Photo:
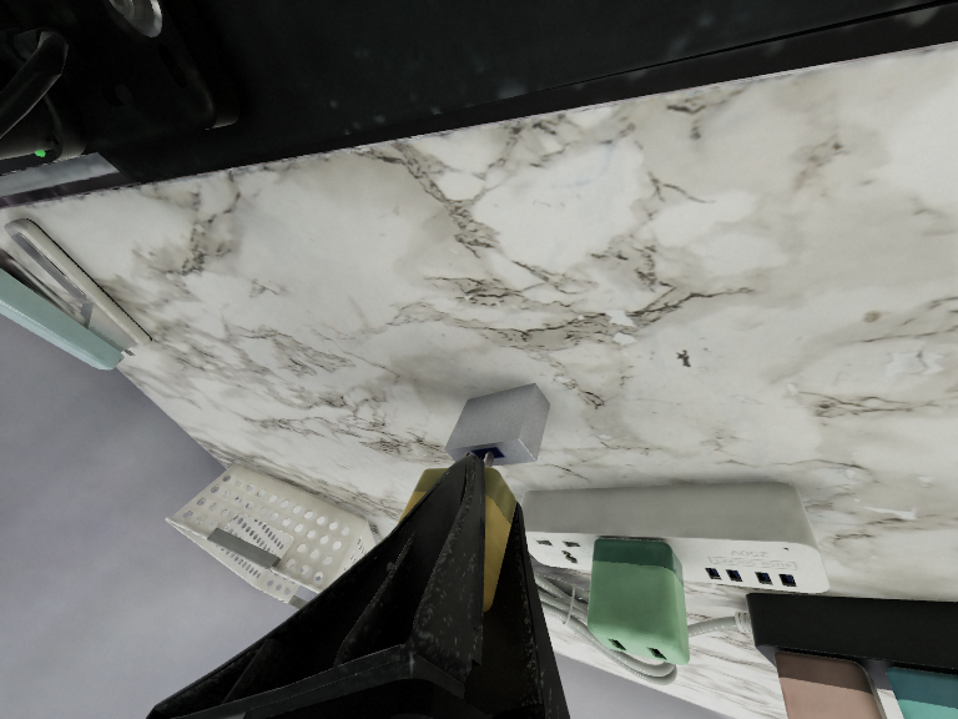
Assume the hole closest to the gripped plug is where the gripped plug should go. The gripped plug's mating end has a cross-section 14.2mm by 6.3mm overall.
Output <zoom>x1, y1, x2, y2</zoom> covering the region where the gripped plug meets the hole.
<zoom>410, 370, 540, 500</zoom>
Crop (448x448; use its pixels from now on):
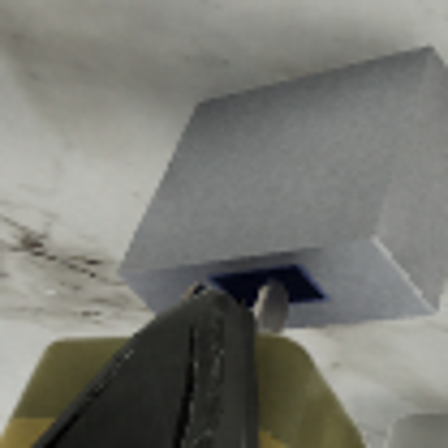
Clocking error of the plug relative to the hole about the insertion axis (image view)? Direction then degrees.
CW 8 deg
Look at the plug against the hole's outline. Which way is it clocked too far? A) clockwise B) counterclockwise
A
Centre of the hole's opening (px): (267, 287)
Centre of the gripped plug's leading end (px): (241, 288)
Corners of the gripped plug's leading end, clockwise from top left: (191, 279), (276, 274), (292, 298), (207, 302)
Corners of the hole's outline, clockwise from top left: (212, 277), (296, 266), (324, 298), (240, 308)
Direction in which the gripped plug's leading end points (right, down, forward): [0.30, -0.62, 0.73]
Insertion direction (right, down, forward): [0.32, -0.64, 0.70]
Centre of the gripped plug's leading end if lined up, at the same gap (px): (264, 296)
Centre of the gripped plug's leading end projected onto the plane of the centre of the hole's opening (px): (244, 279)
